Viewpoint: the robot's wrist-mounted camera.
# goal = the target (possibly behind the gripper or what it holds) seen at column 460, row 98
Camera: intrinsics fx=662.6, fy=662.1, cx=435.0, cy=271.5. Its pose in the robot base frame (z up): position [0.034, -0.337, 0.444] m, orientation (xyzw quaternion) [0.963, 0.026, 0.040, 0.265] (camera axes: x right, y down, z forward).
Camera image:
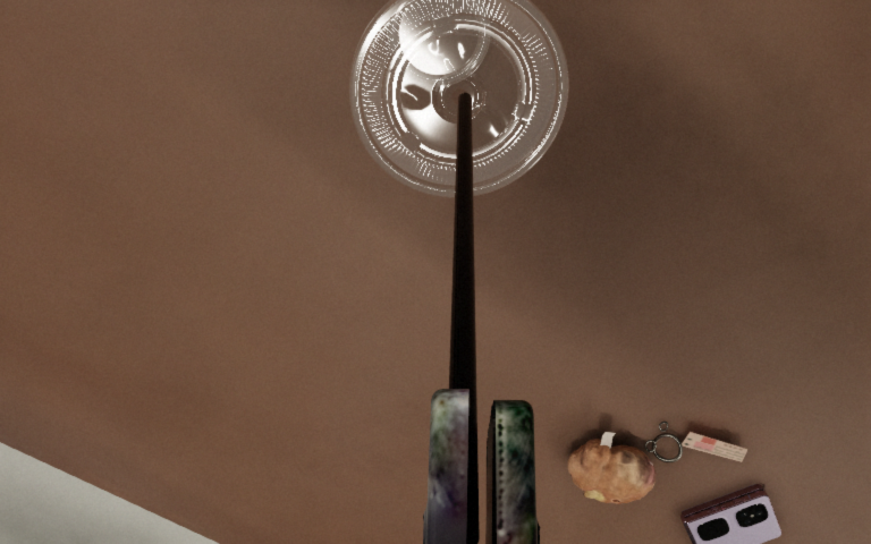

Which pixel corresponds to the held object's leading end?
[464, 99]
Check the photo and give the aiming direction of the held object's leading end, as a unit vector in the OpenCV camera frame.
[0.04, -0.57, 0.82]
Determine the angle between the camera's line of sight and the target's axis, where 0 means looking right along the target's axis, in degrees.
17 deg
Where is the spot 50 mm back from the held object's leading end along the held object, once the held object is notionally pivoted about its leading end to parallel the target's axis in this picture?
[479, 140]
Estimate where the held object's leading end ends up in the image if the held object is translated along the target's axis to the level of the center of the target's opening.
[458, 82]
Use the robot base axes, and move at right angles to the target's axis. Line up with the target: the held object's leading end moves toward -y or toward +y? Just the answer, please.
-y
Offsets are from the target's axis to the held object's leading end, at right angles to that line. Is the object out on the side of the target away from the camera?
No
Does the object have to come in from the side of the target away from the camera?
No
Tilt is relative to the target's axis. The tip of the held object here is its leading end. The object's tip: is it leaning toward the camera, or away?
toward
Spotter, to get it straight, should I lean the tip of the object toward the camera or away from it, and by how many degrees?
Away from the camera, 2°
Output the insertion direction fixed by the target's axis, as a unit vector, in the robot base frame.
[0.00, 0.00, -1.00]
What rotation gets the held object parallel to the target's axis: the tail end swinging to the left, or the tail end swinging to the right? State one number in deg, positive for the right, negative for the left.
7
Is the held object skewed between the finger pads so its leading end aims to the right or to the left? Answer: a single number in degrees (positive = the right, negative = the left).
-1
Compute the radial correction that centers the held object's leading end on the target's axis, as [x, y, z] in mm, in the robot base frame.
[1.3, -7.1, 0.0]
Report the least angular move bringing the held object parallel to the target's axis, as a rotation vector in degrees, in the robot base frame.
[-4, 6, 0]
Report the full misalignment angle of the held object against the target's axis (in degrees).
7 deg
